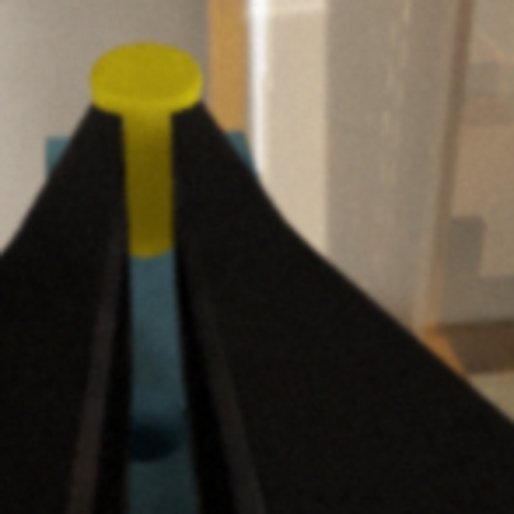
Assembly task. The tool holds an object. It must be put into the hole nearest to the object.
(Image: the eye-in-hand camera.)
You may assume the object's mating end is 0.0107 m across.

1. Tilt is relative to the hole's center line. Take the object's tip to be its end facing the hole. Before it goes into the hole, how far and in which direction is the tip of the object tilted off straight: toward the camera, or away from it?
8° away from the camera
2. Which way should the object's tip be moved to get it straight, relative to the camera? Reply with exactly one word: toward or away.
toward
